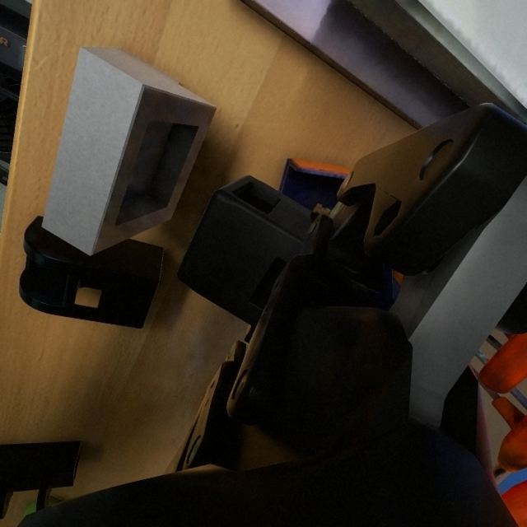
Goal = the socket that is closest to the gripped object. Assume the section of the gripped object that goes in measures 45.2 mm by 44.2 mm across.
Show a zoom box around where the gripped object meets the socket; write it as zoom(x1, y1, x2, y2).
zoom(40, 100, 300, 360)
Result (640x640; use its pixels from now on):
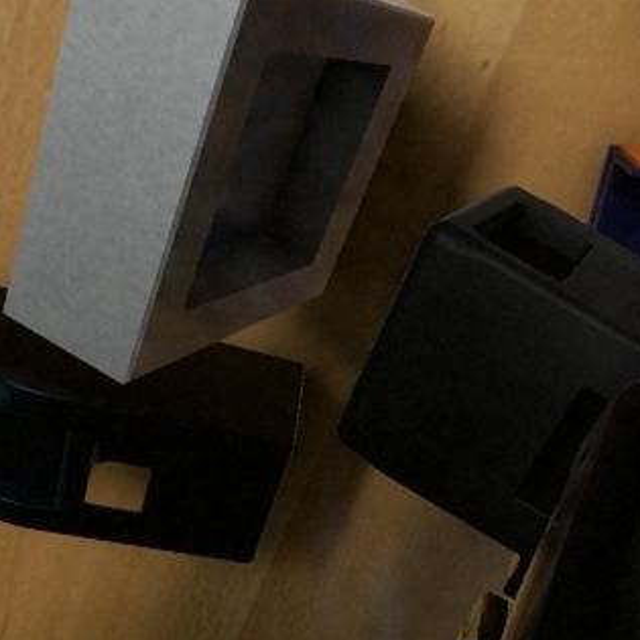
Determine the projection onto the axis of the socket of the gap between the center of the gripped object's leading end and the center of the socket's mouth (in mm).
32.0
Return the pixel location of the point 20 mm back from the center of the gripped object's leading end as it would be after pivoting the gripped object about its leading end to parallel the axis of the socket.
[515, 355]
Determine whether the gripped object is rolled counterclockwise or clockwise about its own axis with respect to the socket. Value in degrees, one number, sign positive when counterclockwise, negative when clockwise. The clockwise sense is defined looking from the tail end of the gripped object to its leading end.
2
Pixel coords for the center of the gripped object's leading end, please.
[422, 300]
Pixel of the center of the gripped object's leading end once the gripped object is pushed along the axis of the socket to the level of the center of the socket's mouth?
[274, 212]
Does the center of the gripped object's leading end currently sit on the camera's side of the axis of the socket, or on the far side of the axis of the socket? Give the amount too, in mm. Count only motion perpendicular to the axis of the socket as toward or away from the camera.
0.9 mm to the camera's side
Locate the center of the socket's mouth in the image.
[295, 179]
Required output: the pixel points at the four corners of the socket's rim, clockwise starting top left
[268, 49], [392, 65], [312, 264], [181, 313]
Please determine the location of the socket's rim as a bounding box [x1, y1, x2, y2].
[181, 49, 392, 313]
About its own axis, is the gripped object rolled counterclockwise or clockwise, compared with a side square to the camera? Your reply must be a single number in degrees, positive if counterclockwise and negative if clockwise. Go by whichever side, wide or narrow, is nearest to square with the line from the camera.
25
